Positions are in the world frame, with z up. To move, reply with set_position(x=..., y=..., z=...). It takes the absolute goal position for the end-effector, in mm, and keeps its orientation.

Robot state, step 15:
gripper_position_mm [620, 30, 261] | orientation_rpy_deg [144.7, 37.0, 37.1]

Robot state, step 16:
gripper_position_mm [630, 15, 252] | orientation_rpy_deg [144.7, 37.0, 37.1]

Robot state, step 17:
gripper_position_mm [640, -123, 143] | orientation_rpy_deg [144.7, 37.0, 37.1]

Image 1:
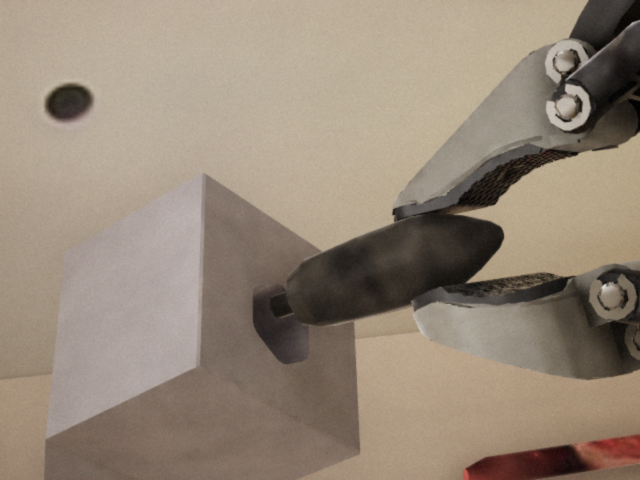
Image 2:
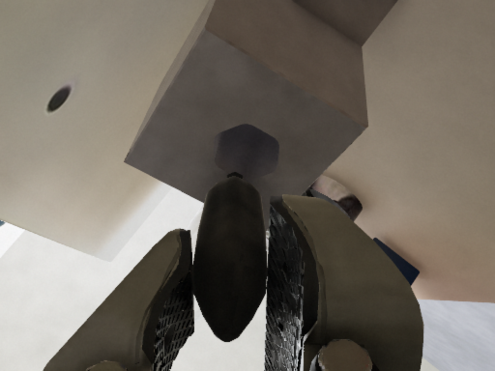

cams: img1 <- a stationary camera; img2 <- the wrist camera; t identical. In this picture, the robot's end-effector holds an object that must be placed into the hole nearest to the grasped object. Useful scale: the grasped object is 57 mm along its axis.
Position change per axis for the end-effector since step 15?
[20, -153, -118]

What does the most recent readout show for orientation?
[144.7, 37.0, 37.1]

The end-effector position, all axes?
[640, -123, 143]
